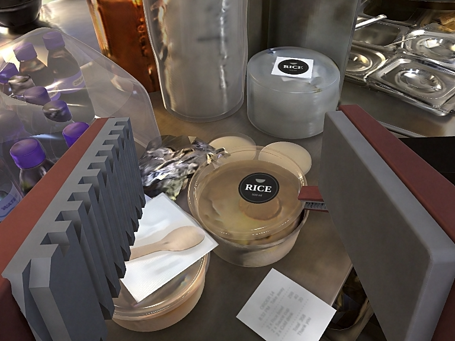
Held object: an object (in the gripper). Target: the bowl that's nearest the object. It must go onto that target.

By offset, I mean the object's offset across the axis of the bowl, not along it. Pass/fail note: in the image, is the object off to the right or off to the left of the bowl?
Off to the left
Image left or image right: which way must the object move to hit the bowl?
Image right
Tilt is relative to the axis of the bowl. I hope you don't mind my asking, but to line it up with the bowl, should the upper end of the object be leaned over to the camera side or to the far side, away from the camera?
Far side
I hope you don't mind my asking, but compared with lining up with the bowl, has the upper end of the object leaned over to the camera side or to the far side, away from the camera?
Camera side
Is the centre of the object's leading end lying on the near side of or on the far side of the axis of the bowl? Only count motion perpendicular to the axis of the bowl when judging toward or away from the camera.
Far side
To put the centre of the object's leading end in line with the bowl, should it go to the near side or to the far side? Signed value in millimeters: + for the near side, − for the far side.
6
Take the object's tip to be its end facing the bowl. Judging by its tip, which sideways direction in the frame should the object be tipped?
Left
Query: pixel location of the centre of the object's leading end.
(246, 188)
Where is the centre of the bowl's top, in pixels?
(251, 198)
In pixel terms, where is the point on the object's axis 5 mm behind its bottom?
(246, 186)
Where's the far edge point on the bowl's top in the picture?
(251, 158)
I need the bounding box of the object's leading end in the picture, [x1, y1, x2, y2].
[187, 147, 307, 240]
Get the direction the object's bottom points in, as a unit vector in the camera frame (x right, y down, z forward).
[0.12, 0.69, 0.72]
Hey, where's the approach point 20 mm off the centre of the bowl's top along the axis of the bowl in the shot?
(251, 187)
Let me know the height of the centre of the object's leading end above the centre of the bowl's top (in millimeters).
10
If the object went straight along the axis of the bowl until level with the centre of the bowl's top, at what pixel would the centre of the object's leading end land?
(246, 194)
